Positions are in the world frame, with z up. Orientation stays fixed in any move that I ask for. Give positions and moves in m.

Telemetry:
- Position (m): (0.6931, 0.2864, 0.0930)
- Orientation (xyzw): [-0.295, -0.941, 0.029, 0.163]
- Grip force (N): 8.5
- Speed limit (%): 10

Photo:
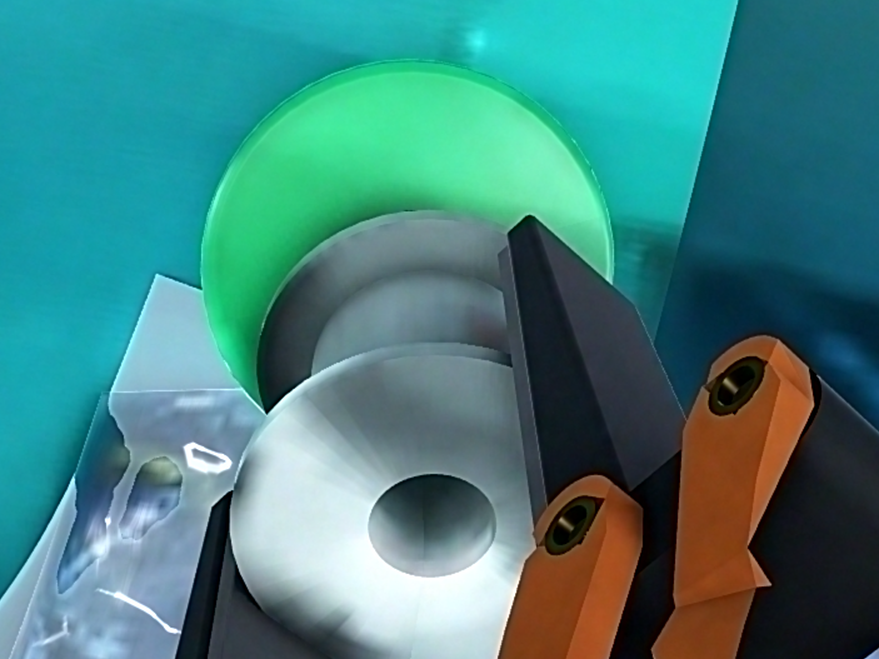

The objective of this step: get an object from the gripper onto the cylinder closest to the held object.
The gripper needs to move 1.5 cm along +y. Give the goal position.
(0.6931, 0.3014, 0.0930)
